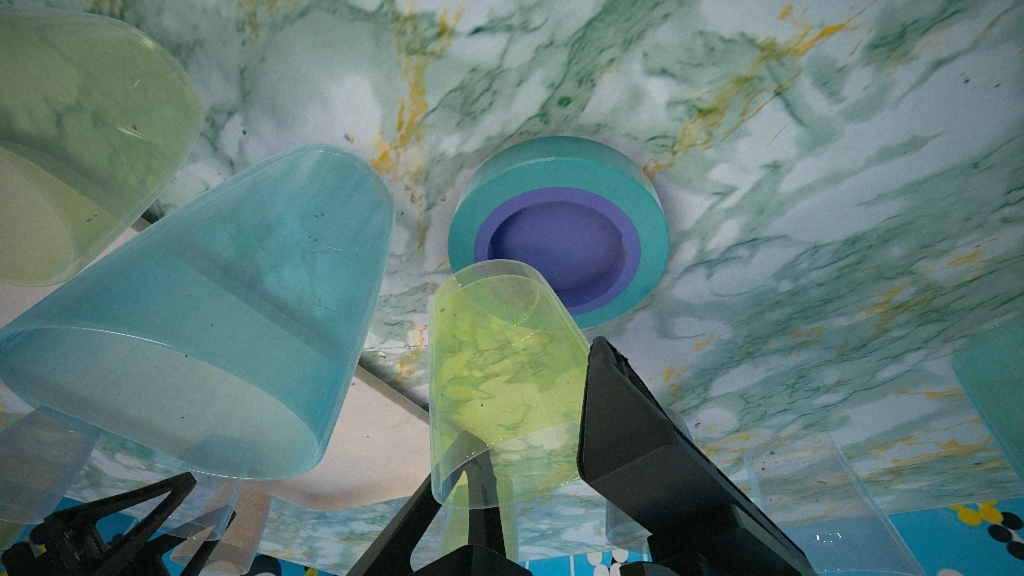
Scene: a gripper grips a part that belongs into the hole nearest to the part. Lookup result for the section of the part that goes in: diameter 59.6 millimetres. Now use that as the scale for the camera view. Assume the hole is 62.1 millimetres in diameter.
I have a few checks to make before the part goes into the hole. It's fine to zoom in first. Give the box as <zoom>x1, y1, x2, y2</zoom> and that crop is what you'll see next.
<zoom>270, 80, 690, 500</zoom>
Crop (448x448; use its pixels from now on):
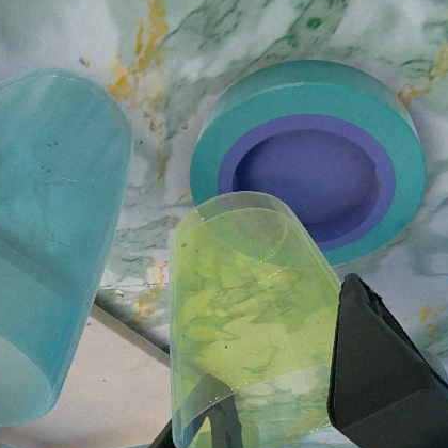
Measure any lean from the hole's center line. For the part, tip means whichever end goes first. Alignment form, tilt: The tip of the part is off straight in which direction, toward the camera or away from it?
The tip is off straight by 4° toward the camera.
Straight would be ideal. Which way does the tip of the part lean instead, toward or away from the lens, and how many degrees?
Toward the lens, 4°
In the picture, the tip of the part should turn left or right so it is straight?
right
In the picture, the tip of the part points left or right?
left
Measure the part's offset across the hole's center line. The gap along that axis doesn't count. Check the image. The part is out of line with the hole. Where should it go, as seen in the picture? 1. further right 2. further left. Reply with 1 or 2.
1
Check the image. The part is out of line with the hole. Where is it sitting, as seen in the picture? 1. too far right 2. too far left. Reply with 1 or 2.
2
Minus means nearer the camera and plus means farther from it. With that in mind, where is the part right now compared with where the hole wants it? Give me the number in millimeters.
+19.6 mm
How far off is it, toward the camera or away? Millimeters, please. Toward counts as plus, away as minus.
-19.6 mm
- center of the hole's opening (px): [304, 193]
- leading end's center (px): [233, 234]
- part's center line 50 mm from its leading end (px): [264, 335]
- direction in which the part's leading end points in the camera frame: [-0.27, -0.72, 0.64]
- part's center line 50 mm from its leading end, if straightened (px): [216, 333]
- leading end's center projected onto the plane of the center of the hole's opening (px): [235, 220]
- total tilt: 21 degrees
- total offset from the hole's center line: 35.2 mm
